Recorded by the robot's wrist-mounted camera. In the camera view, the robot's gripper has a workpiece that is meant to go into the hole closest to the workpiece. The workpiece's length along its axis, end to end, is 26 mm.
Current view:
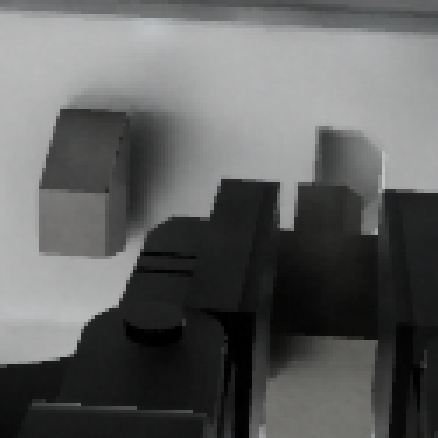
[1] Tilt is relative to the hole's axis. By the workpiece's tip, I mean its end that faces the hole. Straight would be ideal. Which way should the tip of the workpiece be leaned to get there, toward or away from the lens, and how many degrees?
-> Away from the lens, 21°
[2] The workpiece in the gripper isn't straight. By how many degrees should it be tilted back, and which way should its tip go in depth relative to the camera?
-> 21°, tip away from the camera
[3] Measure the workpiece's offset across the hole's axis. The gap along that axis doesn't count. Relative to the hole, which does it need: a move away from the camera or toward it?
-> away
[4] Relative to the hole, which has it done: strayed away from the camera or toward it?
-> toward
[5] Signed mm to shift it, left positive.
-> -2.4 mm
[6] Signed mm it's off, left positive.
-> 2.4 mm
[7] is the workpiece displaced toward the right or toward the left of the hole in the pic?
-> toward the left
